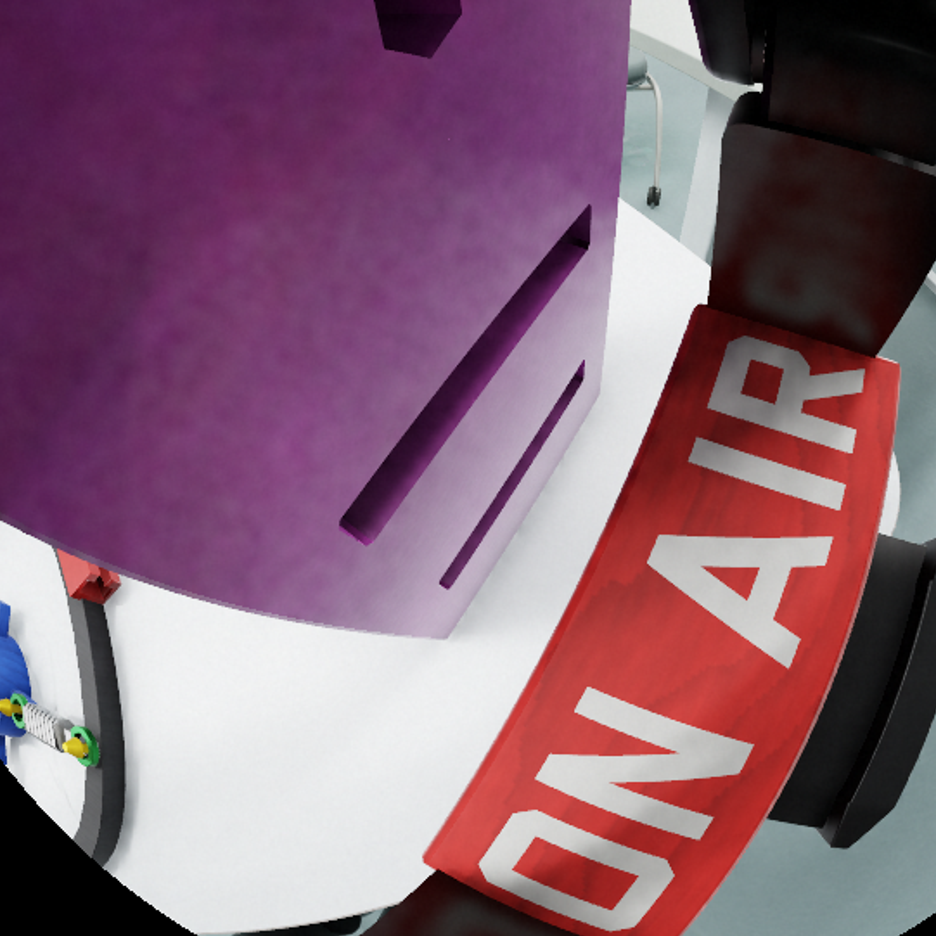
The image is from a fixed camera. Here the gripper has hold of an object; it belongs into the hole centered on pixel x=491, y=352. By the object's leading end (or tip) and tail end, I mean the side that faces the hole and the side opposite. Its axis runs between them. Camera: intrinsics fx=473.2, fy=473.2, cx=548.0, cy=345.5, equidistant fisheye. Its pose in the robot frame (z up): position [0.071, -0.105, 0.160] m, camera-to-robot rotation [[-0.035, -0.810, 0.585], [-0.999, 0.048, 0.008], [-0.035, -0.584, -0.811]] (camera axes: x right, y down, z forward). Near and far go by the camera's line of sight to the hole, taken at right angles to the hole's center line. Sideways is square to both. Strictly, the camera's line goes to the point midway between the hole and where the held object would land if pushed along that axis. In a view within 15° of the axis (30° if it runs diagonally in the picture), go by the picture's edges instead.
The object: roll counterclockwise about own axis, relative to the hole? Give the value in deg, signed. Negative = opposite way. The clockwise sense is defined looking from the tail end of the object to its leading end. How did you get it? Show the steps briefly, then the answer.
Across its leading end, its midline runs from (435, 845) to (693, 323)
Matched to the hole, that would run from (420, 857) to (691, 342)
So it's rolled about 7° counterclockwise
So: +7
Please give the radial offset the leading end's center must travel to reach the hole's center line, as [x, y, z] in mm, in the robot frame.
[23.8, -14.7, -11.4]
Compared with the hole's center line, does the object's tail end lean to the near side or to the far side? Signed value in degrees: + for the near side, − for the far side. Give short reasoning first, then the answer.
Leading end at (579, 593)
30 mm back along its center line: (833, 679)
If it were straight, that would be at (814, 691)
The difference has a component of 12.2 px to the near side
At about 4.15 px/mm, that's 12.2 / 4.15 = 2.9 mm
Its tail end leans asin(2.9 / 30) = 6° that way, so its leading end points to the far side
So: +6
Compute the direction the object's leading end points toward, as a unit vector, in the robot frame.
[0.48, 0.87, -0.12]
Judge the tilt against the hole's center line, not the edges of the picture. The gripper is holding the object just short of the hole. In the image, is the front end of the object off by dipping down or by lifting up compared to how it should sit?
down
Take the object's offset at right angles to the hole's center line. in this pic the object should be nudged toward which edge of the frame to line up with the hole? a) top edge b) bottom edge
a
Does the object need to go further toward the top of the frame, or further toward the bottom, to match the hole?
Further toward the top
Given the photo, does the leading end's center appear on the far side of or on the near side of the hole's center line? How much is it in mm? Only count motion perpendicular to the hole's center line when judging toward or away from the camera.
Near side, 19.6 mm
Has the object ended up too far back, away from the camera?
No
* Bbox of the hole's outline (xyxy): [334, 200, 591, 547]
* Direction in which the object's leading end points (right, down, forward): [-0.88, -0.28, 0.38]
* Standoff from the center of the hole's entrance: 31.5 mm
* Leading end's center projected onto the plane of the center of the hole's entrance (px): (360, 459)
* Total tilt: 7°
